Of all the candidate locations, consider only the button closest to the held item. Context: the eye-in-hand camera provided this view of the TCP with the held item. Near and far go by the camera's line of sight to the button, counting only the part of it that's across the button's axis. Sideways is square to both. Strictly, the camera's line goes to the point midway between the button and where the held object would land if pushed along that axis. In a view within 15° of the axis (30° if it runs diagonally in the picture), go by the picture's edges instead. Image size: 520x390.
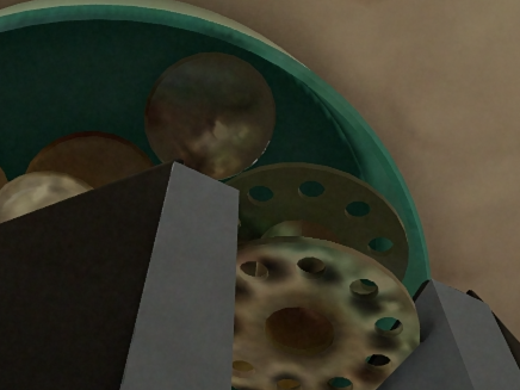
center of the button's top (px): (211, 120)
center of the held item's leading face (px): (301, 247)
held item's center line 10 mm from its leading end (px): (294, 323)
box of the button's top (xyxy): [144, 53, 276, 183]
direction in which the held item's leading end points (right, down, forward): [0.11, -0.60, 0.79]
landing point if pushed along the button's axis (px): (246, 147)
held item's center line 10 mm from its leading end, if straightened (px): (327, 295)

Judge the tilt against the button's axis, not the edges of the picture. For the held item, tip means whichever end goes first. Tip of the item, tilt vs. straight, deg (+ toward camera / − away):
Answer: 9.4°

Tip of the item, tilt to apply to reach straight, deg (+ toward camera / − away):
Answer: -9.4°

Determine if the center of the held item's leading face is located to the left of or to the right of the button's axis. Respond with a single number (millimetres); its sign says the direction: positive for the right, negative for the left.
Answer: 2.5

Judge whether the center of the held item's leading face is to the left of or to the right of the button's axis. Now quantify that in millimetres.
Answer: 2.5 mm right

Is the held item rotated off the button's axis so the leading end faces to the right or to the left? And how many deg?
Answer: 21.4° right

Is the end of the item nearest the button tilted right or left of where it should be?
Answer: right

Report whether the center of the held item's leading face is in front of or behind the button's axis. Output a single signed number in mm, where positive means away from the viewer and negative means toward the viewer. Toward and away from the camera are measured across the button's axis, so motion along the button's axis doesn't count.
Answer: 5.6
